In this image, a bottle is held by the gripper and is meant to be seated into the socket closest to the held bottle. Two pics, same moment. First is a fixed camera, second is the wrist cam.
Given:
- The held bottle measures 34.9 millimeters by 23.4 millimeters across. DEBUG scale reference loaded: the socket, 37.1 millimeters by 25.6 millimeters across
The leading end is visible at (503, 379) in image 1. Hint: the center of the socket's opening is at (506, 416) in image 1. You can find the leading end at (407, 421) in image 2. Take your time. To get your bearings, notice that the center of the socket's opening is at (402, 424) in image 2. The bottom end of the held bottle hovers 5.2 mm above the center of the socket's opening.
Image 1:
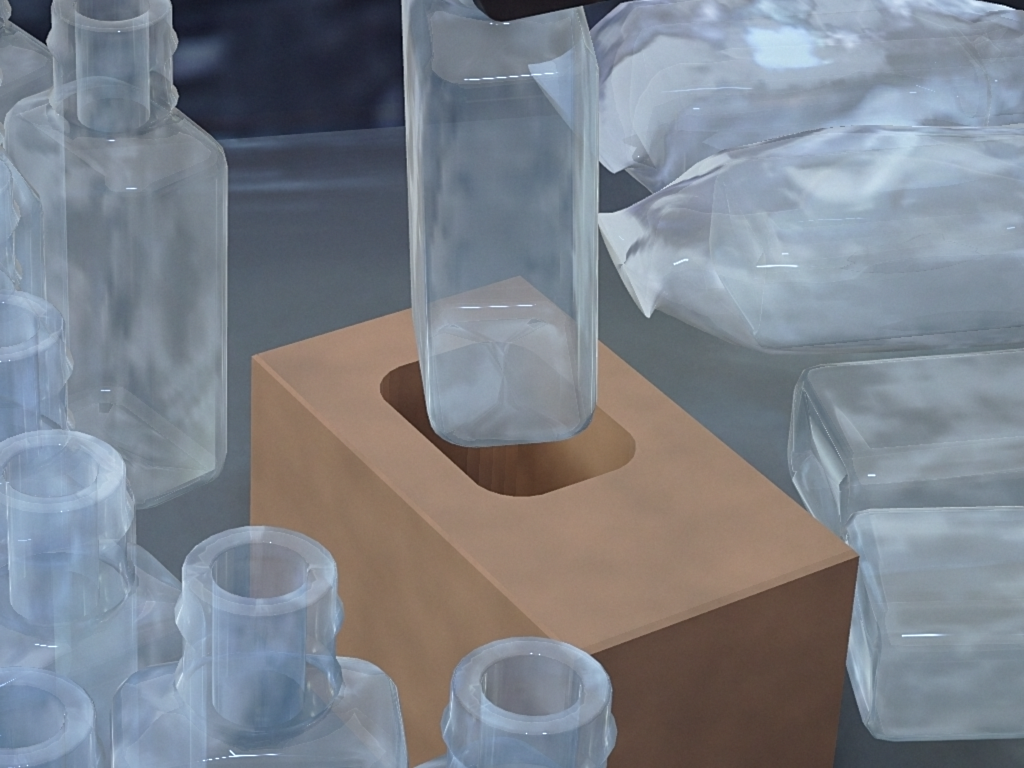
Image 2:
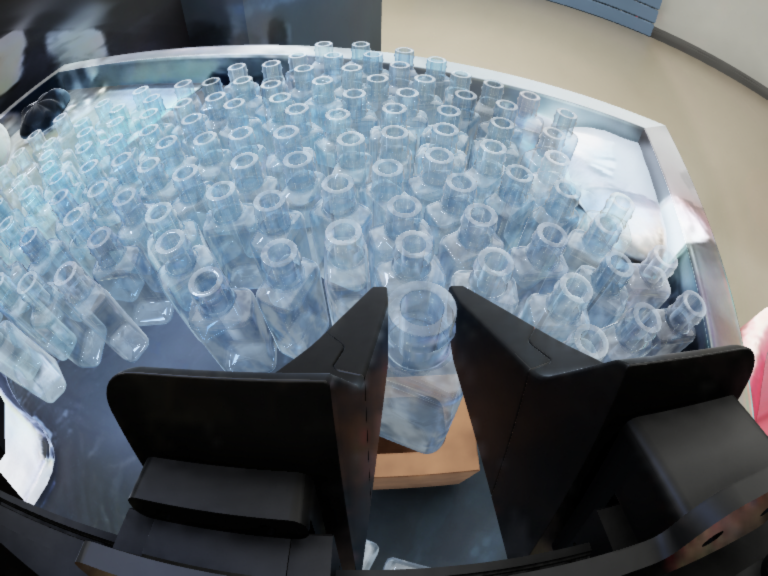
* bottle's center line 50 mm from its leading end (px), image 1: (499, 73)
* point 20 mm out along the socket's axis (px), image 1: (513, 295)
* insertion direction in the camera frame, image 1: [-0.05, 0.84, 0.54]
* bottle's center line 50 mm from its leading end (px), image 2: (414, 366)
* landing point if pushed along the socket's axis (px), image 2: (406, 424)
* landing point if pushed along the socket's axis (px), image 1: (501, 410)
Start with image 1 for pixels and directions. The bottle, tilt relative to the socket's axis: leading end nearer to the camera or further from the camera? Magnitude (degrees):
further, 4 degrees
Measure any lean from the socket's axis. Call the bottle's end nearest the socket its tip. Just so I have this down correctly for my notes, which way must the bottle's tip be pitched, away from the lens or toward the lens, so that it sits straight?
Toward
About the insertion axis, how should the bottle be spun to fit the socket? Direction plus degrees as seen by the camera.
CCW 27°
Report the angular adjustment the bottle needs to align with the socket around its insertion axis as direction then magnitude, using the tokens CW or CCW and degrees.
CCW 27
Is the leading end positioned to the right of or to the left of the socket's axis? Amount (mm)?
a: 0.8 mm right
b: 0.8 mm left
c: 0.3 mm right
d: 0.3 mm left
b
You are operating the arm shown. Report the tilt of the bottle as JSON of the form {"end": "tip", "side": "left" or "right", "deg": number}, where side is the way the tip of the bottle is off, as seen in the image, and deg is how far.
{"end": "tip", "side": "right", "deg": 3}
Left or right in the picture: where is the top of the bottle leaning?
Left
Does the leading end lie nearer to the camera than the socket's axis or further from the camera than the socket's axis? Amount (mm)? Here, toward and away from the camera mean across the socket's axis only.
further, 1.4 mm
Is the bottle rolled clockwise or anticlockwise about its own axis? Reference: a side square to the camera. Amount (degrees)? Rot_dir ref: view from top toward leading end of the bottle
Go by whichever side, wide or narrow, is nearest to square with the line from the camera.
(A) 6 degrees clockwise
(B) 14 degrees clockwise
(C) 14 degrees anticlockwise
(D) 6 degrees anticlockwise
D
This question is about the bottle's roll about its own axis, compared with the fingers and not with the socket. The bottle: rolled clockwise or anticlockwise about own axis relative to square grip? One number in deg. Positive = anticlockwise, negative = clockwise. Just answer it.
-25
